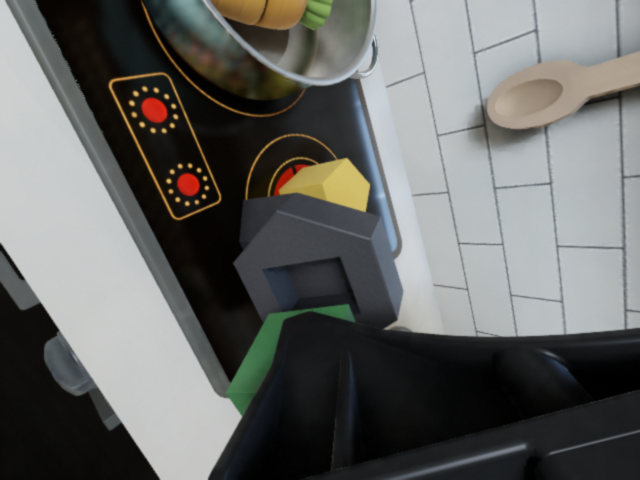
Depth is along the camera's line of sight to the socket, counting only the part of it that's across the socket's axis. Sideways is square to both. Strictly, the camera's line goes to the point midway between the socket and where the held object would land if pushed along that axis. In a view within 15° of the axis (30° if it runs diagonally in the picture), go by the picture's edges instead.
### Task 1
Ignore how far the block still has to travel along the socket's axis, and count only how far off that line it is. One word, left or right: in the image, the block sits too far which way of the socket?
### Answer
right
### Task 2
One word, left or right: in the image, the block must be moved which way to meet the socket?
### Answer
left
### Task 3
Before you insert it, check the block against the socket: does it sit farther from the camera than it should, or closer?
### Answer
Farther
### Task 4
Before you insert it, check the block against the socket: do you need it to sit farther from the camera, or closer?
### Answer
Closer
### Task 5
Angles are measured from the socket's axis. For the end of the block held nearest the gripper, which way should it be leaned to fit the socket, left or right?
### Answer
left
